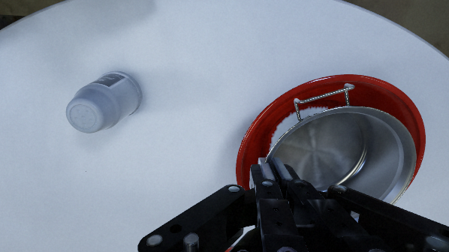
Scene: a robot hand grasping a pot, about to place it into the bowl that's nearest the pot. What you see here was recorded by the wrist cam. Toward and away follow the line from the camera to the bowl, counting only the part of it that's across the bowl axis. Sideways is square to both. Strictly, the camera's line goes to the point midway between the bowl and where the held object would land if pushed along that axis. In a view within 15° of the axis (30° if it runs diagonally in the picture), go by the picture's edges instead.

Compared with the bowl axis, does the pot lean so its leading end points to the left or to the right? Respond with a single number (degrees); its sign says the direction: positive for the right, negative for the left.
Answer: 0

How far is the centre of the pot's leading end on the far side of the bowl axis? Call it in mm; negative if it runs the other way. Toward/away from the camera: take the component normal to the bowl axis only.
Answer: -27.9

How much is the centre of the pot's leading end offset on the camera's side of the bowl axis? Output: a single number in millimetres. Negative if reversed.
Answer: +27.9
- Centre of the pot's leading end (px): (313, 150)
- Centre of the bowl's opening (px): (327, 168)
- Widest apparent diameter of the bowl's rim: 185 px
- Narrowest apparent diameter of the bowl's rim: 143 px
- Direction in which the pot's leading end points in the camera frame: [0.01, -0.41, 0.91]
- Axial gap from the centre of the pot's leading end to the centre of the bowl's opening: 6.1 mm
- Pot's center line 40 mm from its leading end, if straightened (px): (336, 179)
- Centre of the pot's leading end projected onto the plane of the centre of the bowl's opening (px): (311, 147)
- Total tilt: 0 degrees
